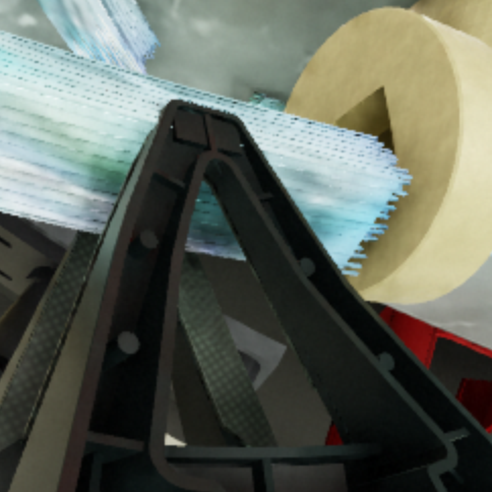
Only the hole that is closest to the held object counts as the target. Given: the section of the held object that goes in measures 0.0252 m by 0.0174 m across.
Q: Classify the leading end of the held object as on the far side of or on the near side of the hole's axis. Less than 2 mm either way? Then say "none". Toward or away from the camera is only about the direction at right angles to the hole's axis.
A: Near side

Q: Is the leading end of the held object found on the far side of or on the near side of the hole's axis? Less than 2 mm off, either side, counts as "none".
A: Near side

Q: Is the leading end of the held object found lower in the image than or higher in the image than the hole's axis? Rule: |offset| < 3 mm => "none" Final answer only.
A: Lower

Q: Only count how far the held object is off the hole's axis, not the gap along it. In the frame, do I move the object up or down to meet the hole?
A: up

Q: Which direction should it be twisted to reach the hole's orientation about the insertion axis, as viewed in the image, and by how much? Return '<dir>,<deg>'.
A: clockwise,29

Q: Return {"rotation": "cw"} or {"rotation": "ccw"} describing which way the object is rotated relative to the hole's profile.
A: {"rotation": "ccw"}

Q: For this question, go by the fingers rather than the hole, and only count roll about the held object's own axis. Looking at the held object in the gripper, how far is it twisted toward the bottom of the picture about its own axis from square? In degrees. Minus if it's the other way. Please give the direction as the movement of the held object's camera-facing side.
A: -24

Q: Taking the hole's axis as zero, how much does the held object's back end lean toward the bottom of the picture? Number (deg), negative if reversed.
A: +1

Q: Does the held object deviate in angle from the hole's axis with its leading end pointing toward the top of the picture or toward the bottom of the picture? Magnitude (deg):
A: Up, 1°
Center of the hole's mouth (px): (351, 148)
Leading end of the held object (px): (370, 207)
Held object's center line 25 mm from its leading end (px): (272, 188)
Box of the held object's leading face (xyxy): [332, 144, 410, 274]
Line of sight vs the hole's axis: 53°
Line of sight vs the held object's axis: 50°
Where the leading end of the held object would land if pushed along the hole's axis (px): (374, 208)
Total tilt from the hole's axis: 1°
